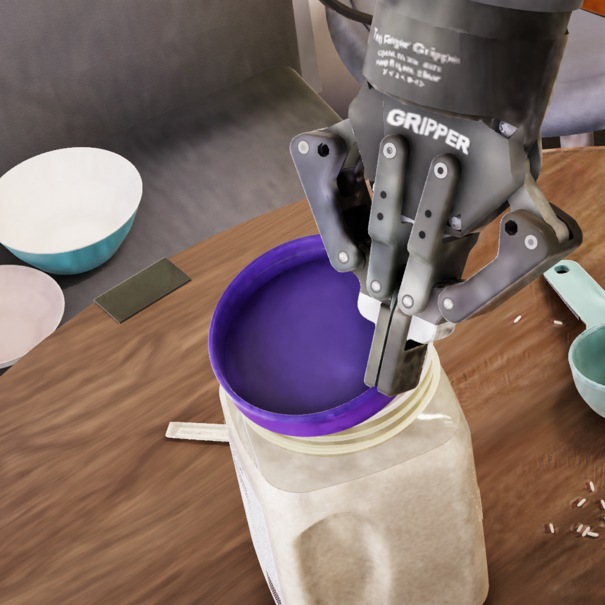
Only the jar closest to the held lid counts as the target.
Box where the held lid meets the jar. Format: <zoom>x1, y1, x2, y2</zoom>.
<zoom>170, 150, 520, 500</zoom>
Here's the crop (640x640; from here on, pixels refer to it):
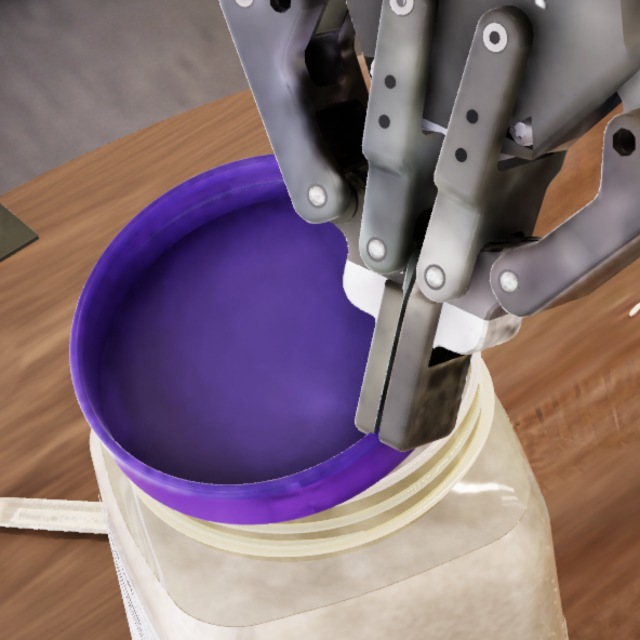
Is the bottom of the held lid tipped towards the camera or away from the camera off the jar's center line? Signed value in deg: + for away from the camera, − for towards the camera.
10
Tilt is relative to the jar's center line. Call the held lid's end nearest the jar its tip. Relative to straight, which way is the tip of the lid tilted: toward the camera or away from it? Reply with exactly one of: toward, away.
away
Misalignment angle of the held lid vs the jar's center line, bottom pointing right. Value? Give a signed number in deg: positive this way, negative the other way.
10
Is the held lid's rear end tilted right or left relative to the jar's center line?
left
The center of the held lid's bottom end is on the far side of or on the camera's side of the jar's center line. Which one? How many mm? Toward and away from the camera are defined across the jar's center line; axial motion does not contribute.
camera's side, 7.8 mm
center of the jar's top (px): [296, 372]
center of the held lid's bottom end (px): [278, 356]
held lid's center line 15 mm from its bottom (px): [260, 321]
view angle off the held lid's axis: 37 deg
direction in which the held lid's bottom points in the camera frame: [0.29, 0.55, 0.78]
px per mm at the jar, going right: 4.2
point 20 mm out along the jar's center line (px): [286, 312]
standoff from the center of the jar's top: 13.8 mm
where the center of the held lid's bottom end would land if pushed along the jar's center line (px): [285, 397]
